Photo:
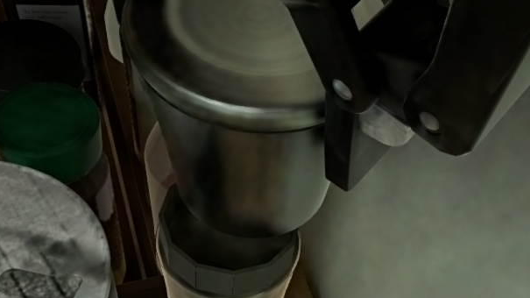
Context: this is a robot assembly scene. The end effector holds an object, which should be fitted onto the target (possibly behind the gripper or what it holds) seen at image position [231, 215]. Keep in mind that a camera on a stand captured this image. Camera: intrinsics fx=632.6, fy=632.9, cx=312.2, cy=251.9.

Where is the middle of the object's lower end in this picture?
(252, 176)
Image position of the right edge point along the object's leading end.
(327, 182)
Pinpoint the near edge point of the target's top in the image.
(225, 274)
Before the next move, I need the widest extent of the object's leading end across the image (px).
151
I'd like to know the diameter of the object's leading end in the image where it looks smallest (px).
116
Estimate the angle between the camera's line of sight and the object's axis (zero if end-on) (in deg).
40
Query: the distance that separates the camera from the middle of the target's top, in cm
19.9 cm
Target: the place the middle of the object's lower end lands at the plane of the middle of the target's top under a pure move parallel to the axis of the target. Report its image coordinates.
(251, 185)
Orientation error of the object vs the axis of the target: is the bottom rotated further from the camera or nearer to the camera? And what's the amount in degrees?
2° further
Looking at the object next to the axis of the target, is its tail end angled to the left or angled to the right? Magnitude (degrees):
2° left
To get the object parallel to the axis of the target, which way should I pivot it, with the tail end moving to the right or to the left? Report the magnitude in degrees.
2° right
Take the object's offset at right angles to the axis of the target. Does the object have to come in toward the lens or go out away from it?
in
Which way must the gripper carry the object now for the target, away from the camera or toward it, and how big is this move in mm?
Toward the camera, 13 mm.
